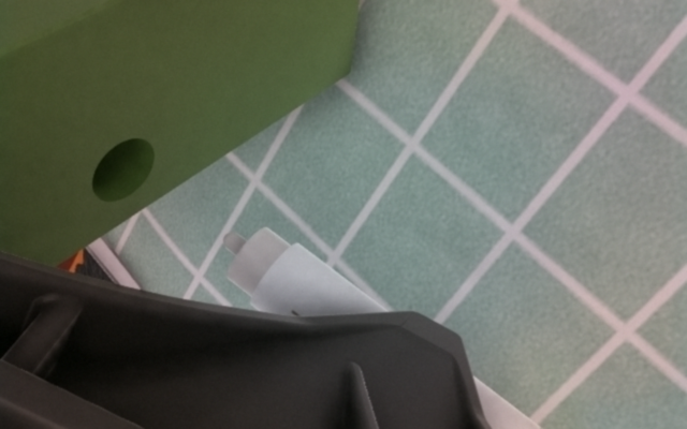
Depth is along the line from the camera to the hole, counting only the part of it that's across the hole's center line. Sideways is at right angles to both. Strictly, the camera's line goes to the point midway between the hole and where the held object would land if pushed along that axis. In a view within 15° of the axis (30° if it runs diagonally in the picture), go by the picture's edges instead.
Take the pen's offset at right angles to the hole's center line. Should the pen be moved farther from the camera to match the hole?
Yes
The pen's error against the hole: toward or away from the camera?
Toward
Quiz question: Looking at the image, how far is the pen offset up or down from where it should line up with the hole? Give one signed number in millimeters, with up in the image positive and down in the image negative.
+2.9 mm
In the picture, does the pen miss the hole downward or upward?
It misses upward in the picture.
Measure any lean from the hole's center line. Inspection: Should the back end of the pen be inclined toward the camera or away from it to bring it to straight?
The back end should be inclined 12° toward the camera.
